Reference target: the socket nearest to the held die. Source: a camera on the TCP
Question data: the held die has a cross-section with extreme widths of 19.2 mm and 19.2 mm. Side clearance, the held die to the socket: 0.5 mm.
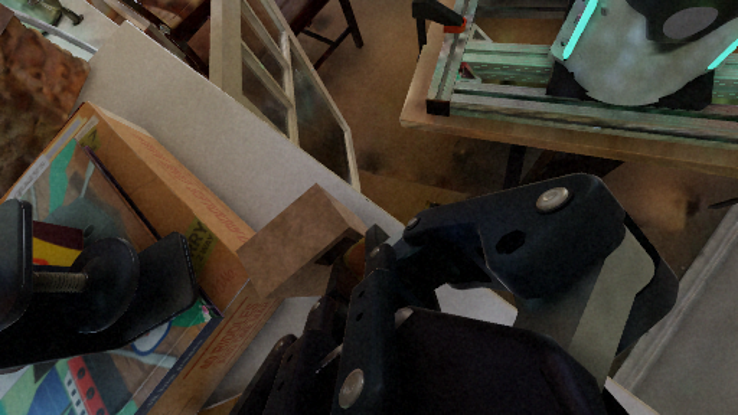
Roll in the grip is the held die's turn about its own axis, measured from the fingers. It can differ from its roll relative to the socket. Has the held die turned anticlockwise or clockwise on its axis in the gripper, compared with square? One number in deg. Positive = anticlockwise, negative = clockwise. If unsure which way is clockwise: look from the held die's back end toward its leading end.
-10
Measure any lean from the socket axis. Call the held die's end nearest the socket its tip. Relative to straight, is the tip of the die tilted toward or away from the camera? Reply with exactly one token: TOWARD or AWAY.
TOWARD
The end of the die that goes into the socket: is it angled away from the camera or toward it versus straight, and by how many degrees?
Toward the camera, 7°
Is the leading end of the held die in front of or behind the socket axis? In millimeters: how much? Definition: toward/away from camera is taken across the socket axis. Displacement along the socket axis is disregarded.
Unclear from this view: probably between 3.0 mm behind and 13.0 mm behind. I'd look again from closer, or from another side.
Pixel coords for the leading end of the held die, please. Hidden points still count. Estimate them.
(357, 246)
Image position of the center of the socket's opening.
(337, 252)
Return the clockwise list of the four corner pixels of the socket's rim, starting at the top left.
(313, 263), (345, 235), (358, 242), (329, 266)
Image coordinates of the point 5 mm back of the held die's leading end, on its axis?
(362, 253)
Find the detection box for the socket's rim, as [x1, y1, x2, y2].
[313, 235, 358, 266]
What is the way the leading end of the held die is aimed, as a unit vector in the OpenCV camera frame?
[-0.62, -0.74, 0.26]
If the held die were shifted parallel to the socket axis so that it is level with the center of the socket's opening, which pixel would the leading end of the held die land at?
(355, 243)
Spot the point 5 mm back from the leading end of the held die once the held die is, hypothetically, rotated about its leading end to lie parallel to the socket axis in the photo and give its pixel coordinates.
(362, 253)
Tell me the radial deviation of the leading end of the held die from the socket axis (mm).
12.3
